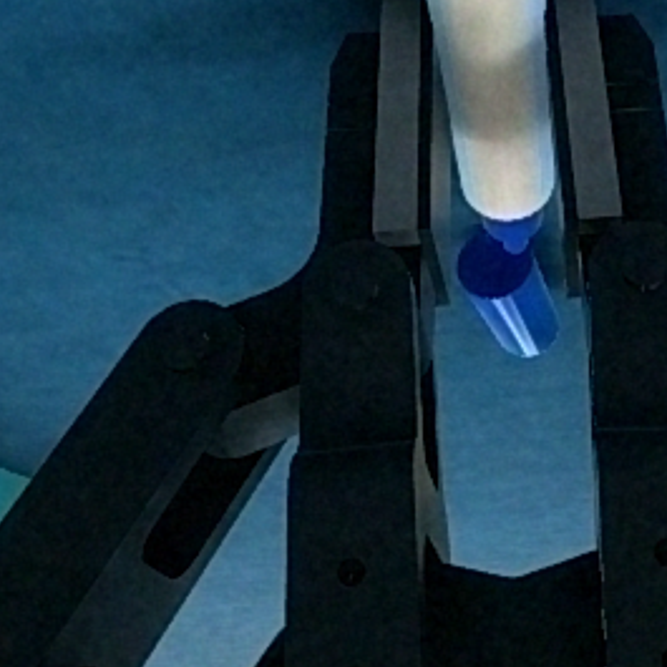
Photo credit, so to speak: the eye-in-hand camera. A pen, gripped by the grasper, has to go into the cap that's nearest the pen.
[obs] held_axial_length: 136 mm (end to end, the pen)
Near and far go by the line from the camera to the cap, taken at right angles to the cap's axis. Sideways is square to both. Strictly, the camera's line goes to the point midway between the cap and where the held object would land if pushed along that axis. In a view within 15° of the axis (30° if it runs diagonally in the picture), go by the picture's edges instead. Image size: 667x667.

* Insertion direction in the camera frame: [0.21, 0.53, 0.82]
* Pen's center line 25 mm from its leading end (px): (507, 171)
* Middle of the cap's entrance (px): (494, 262)
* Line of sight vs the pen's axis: 27°
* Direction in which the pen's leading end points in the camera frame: [0.05, 0.55, 0.83]
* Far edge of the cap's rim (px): (480, 234)
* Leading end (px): (515, 243)
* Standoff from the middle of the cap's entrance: 6.5 mm

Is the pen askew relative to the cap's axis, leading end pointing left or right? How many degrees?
8° left
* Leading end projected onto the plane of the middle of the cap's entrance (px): (523, 259)
